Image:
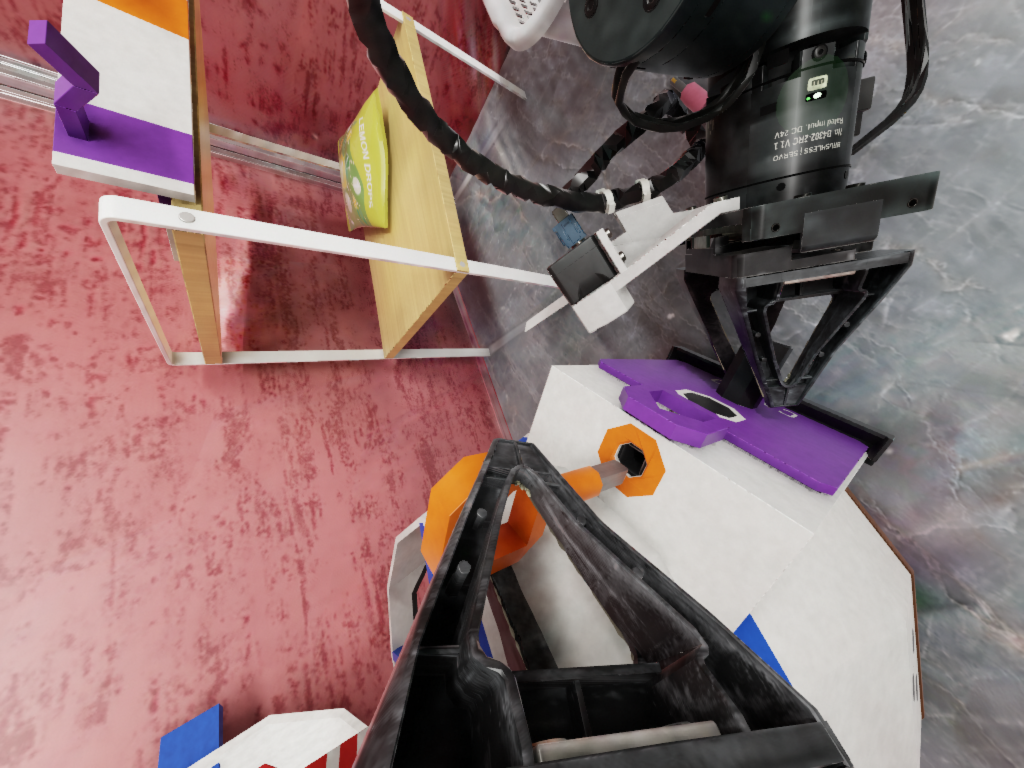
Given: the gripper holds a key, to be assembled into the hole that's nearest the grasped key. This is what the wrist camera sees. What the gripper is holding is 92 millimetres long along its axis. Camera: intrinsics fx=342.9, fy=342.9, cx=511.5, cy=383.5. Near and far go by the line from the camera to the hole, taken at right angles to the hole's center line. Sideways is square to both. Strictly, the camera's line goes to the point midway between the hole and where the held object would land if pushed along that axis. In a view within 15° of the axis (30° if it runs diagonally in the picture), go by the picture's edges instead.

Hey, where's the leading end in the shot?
[621, 470]
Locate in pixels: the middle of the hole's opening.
[628, 460]
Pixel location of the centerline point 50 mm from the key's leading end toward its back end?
[540, 498]
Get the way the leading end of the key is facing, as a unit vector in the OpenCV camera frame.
[0.79, -0.05, 0.62]
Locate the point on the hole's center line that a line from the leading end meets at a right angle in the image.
[623, 462]
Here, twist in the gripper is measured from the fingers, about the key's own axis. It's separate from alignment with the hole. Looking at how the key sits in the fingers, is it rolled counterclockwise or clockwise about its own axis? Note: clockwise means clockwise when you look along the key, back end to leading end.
counterclockwise
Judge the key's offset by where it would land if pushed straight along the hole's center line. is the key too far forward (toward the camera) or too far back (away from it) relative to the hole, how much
too far back, 2.6 mm
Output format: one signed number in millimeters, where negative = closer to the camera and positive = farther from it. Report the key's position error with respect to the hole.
2.6
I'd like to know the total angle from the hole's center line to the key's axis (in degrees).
1 degree
